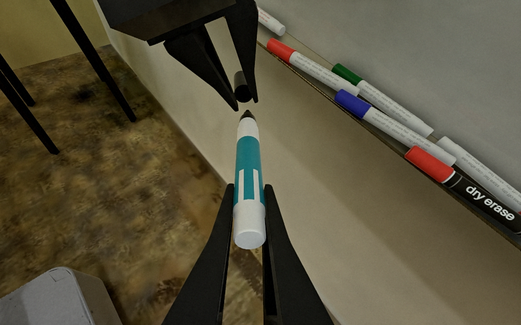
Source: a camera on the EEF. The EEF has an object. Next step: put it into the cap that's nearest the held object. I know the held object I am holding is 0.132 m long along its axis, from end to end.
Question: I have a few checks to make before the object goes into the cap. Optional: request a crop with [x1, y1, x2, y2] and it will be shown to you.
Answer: [180, 50, 280, 150]
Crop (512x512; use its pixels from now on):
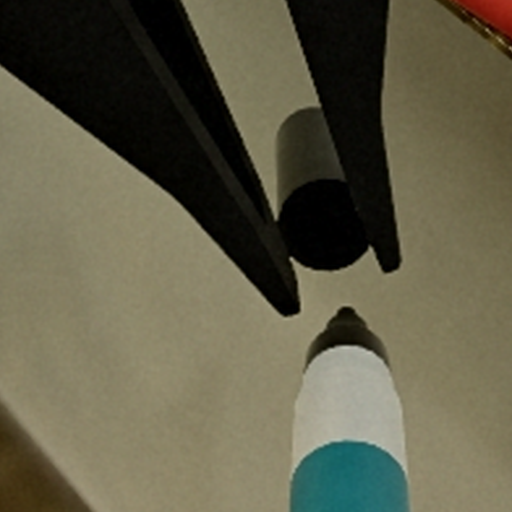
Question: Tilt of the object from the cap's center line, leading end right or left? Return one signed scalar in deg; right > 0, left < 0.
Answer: 4
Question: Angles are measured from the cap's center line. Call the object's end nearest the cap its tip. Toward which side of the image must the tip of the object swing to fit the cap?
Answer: Left
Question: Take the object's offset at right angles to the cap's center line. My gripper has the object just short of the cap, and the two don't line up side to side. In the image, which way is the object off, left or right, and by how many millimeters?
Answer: Right, 0.9 mm
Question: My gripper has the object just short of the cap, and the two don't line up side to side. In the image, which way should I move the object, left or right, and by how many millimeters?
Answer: Left, 0.9 mm
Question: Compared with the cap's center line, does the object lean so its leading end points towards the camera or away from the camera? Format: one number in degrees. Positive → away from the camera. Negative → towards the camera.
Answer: 4
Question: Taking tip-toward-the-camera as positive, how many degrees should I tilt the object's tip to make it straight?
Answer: 4 degrees
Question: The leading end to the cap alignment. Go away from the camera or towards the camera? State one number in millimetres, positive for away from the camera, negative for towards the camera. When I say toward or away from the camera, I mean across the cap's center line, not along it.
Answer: -5.7
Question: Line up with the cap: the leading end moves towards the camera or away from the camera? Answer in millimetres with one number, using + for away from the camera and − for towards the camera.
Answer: -5.7
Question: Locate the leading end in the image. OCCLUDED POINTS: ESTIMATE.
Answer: (346, 311)
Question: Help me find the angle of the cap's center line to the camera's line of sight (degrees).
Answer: 24 degrees
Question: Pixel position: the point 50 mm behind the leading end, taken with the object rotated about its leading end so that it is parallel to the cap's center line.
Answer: (375, 483)
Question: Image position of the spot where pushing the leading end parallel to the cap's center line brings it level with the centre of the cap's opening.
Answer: (336, 254)
